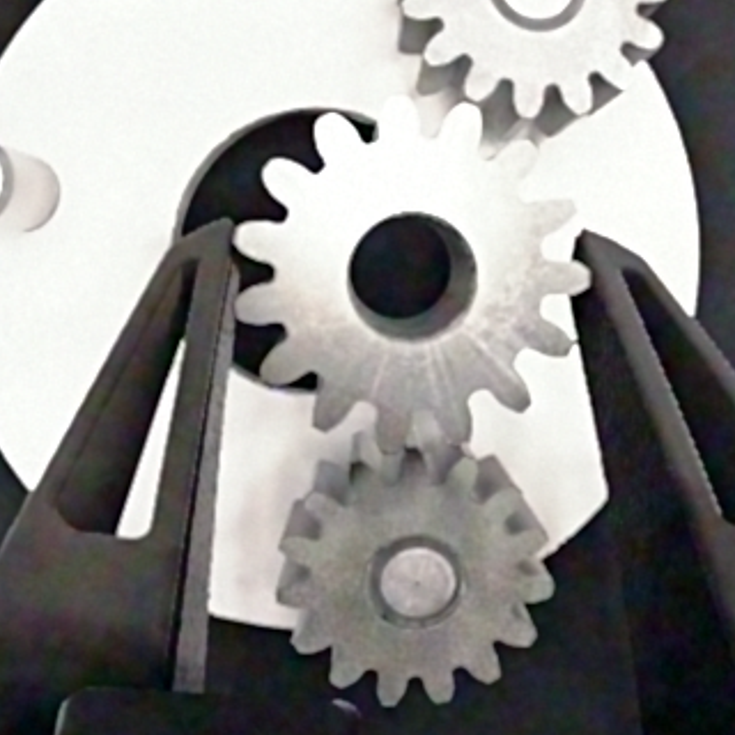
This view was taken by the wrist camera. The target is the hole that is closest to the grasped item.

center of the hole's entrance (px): (313, 250)
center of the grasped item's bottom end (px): (398, 267)
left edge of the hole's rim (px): (169, 250)
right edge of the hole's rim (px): (459, 250)
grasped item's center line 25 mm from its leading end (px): (411, 275)
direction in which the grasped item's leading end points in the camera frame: [-0.01, -0.01, 1.00]
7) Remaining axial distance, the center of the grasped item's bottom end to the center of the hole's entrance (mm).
Can't tell exactly when looking along the axis: about 21 to 38 mm. A side view would help.
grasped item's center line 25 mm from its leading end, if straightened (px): (405, 265)
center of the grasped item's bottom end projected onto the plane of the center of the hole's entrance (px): (394, 268)
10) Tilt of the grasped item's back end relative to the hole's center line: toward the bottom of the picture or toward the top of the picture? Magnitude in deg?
down, 3 deg
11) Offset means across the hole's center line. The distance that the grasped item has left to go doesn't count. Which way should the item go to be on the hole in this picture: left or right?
left
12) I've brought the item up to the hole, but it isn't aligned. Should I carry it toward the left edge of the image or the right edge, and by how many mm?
The left edge, 14.0 mm
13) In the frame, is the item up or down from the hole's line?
It's down from the line in the frame.
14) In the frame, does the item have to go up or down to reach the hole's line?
It has to go up in the frame.
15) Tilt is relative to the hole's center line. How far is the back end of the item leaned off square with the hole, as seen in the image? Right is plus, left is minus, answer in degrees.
2°
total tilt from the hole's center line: 3 deg
